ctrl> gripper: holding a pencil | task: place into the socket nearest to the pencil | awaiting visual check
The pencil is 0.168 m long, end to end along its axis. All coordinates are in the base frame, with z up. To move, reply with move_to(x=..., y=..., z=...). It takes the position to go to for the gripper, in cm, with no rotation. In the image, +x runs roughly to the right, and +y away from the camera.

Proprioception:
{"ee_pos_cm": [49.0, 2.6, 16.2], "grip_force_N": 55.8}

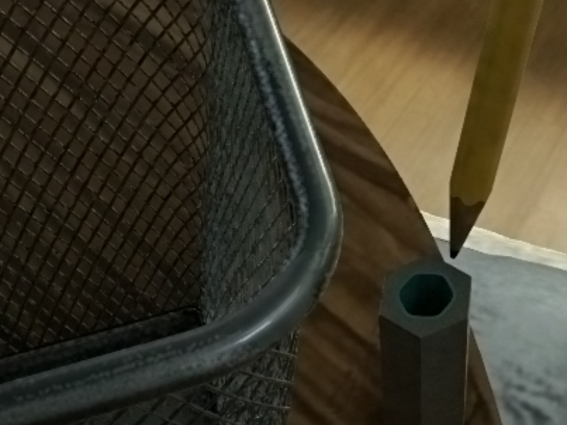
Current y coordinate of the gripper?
2.6 cm
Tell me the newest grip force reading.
55.8 N
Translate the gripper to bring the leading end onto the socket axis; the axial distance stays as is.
move_to(x=48.6, y=1.9, z=16.2)
